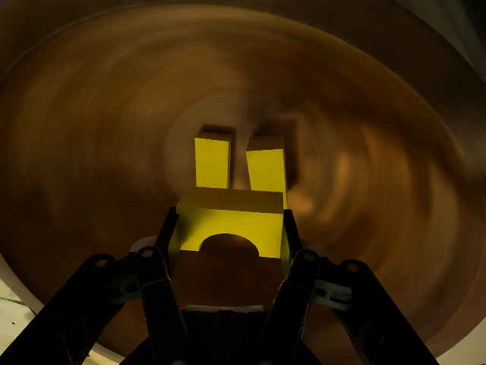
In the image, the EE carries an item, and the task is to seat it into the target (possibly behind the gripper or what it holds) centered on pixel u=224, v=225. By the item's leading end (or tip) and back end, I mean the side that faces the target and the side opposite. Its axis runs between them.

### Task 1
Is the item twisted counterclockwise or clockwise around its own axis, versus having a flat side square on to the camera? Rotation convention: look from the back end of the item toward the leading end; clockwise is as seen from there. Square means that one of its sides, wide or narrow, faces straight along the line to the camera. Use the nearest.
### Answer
Counterclockwise
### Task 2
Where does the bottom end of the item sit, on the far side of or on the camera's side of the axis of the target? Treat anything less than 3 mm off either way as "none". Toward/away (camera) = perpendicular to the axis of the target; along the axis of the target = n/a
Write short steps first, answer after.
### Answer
Leading end at (235, 209), target at (224, 225)
Gap along the axis ≈ 3.9 mm
Pushed straight in, it lands at (236, 205)
Its miss has a component of 22.5 px towards the camera
Scale that way ≈ 1.11 px/mm
Offset = 22.5 / 1.11 = 20.3 mm
So: Camera's side
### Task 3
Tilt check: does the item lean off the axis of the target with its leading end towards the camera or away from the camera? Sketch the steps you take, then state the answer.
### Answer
Leading end at (235, 209)
20 mm back along its center line: (231, 224)
If it were straight, that would be at (230, 229)
The difference has a component of 4.2 px towards the camera
At about 1.25 px/mm, that's 4.2 / 1.25 = 3.4 mm
Its back end leans asin(3.4 / 20) = 10° that way, so its leading end points away from the camera
So: Away
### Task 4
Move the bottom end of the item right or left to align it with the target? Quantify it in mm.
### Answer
Left, 4.3 mm
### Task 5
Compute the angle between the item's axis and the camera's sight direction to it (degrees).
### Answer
29°
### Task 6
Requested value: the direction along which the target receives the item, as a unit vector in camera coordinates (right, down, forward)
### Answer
[0.13, -0.53, 0.84]
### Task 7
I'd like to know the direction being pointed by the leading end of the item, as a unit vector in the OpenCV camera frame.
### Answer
[0.11, -0.38, 0.92]
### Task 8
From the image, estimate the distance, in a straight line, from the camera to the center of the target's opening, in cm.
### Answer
20.6 cm
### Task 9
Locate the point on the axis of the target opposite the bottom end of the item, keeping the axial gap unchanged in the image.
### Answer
(223, 229)
